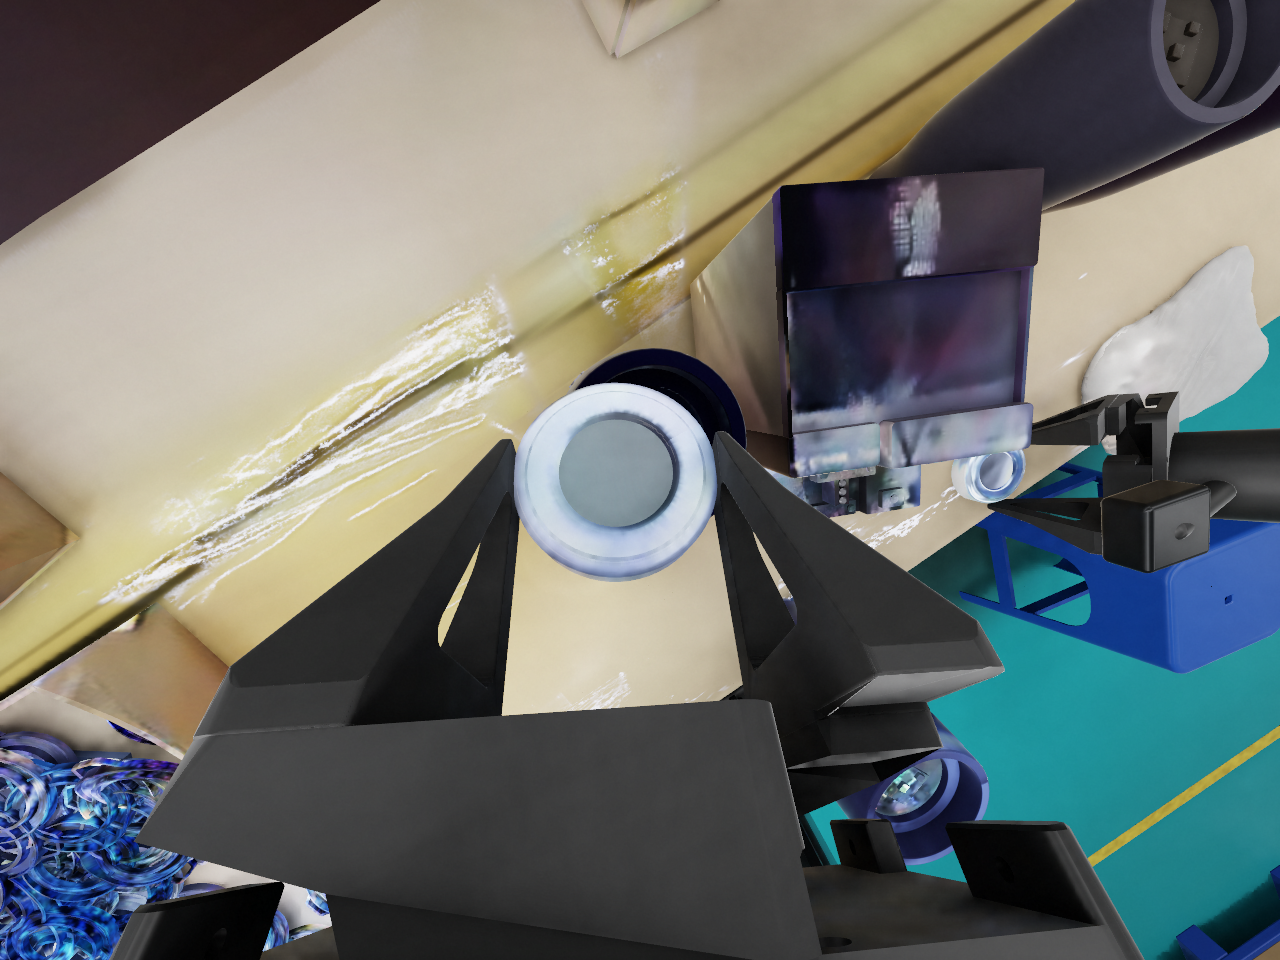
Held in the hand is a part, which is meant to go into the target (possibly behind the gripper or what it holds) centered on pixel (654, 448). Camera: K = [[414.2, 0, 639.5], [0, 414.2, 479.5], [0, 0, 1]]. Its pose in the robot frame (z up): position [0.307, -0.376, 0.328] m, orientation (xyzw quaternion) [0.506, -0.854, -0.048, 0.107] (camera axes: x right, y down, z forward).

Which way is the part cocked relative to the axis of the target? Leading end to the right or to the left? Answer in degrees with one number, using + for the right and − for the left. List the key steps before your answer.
Leading end at (616, 486)
10 mm back along its center line: (616, 475)
If it were straight, that would be at (619, 493)
The difference has a component of 2.3 px to the left
At about 3.36 px/mm, that's 2.3 / 3.36 = 0.7 mm
Its back end leans asin(0.7 / 10) = 4° that way, so its leading end points to the right
Answer: 4

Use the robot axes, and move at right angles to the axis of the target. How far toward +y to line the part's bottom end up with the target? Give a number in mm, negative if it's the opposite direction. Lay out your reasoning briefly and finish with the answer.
Move to the right ≈ 17.0 mm, along [-0.47, -0.88, 0.00]
Move toward the bottom of the picture ≈ -8.7 mm, along [-0.88, 0.47, 0.00]
y: 17.0 × -0.88 + -8.7 × 0.47 = -19.0 mm
Answer: -19.0

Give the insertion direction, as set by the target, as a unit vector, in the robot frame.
[0.00, 0.00, -1.00]

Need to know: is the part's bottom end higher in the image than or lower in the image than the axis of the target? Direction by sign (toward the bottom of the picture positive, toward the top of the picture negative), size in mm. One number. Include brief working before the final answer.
Leading end at (616, 486), target at (654, 448)
Gap along the axis ≈ 27.3 mm
Pushed straight in, it lands at (611, 471)
Its miss has a component of 22.4 px toward the bottom of the picture
Scale that way ≈ 2.57 px/mm
Offset = 22.4 / 2.57 = 8.7 mm
Answer: 8.7

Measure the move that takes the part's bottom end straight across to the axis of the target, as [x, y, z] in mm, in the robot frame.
[-0.3, -19.1, 0.0]

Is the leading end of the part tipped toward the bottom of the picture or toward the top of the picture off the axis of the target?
down
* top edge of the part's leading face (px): (615, 403)
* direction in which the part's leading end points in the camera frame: [-0.05, 0.32, 0.95]
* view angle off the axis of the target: 12°
